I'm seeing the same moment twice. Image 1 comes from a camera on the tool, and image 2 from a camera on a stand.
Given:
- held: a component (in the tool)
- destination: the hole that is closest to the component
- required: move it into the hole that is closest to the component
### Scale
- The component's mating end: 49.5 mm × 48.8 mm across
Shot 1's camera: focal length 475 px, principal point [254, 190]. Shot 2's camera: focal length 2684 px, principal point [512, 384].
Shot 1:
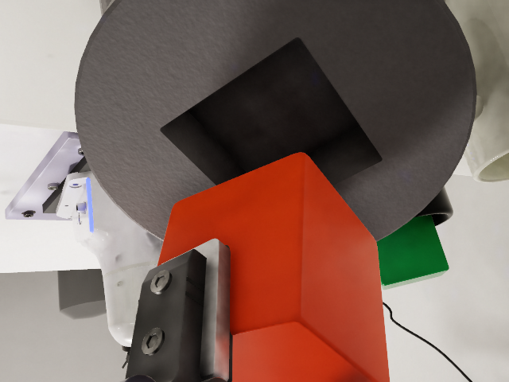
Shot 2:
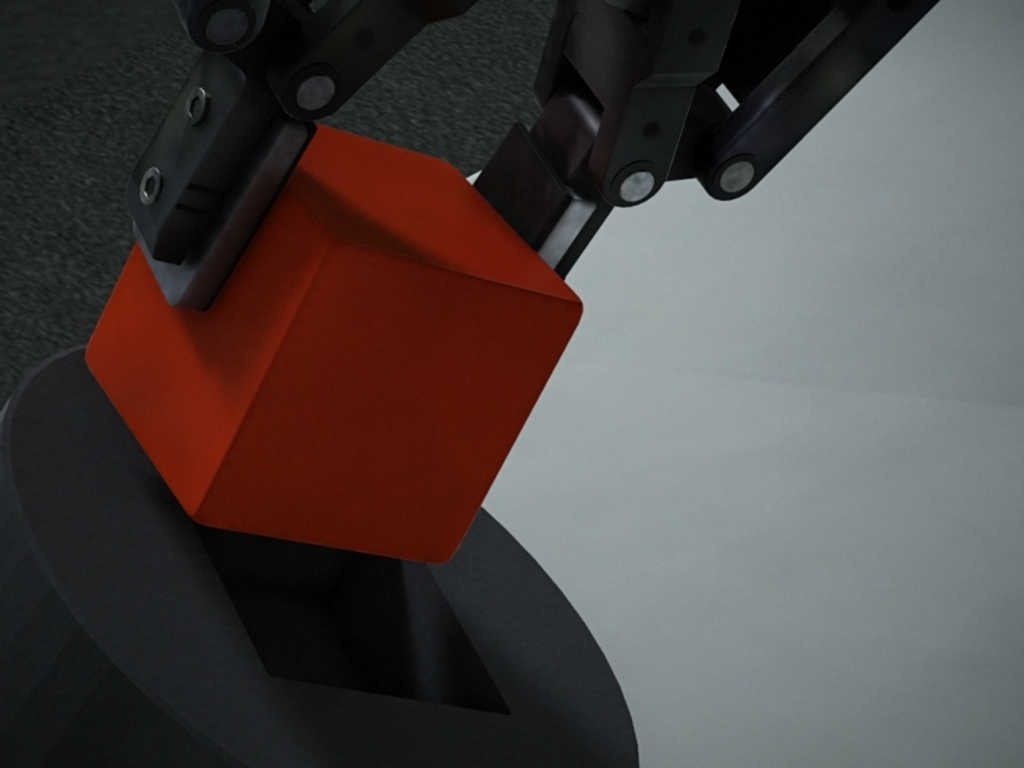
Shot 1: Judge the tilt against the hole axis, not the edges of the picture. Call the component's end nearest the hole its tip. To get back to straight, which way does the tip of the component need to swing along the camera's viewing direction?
Away from the camera

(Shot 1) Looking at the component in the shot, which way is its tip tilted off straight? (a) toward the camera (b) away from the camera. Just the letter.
a

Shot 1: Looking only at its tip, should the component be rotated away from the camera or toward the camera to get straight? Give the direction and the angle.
Away from the camera, 7.0°

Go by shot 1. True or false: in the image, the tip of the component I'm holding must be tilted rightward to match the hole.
False

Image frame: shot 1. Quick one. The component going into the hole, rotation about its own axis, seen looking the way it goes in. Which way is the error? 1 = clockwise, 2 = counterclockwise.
1

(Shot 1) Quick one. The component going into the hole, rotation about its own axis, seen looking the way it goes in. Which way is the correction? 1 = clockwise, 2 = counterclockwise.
2

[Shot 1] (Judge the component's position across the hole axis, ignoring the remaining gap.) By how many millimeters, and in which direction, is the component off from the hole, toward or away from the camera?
21.9 mm away from the camera
